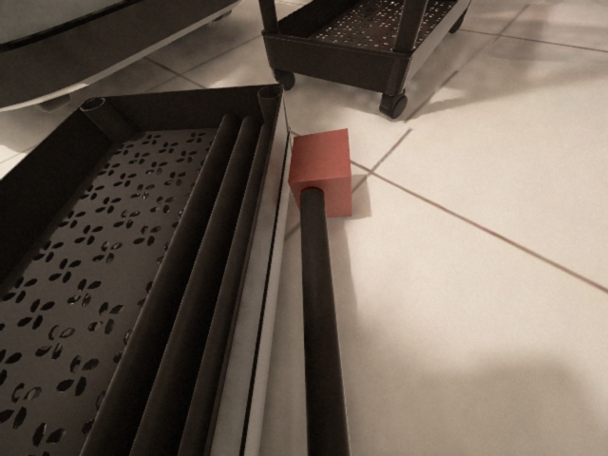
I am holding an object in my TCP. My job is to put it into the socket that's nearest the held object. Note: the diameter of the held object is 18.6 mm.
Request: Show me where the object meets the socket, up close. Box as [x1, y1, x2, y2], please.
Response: [230, 160, 370, 300]
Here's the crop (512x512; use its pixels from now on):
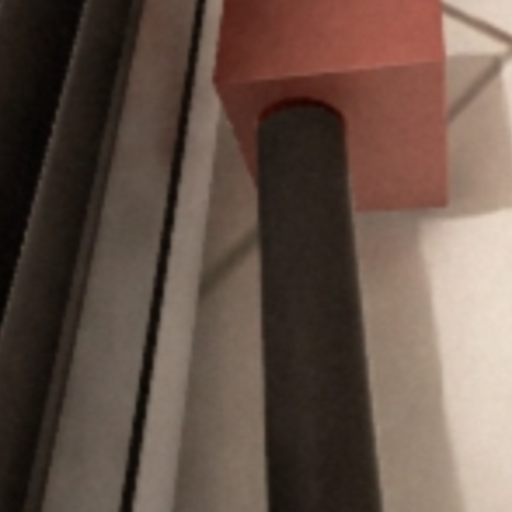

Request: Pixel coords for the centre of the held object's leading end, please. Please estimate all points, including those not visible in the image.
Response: (300, 135)

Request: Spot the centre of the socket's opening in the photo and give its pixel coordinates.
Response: (300, 128)

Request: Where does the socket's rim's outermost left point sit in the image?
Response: (254, 126)

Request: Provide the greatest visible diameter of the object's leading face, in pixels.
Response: 90 px

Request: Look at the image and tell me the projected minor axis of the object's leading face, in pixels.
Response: 56 px

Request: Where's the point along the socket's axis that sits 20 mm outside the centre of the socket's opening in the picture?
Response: (296, 205)

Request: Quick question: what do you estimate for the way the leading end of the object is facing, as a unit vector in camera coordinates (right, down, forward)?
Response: [-0.03, -0.87, 0.49]

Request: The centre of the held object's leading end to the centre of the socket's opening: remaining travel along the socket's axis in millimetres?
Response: 5.3 mm

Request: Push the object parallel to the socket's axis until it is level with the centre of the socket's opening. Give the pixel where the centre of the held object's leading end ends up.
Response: (301, 115)

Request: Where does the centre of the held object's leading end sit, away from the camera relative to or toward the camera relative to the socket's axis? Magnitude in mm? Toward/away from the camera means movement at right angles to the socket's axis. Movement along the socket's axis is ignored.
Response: Toward, 4.5 mm

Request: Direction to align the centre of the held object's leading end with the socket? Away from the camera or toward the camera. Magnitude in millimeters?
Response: Away, 4.5 mm

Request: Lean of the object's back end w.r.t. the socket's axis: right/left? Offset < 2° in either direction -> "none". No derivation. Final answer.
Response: Right

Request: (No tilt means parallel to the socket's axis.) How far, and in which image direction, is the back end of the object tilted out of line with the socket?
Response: 5° to the right

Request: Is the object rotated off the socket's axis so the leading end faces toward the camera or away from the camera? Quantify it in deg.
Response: Toward, 1°
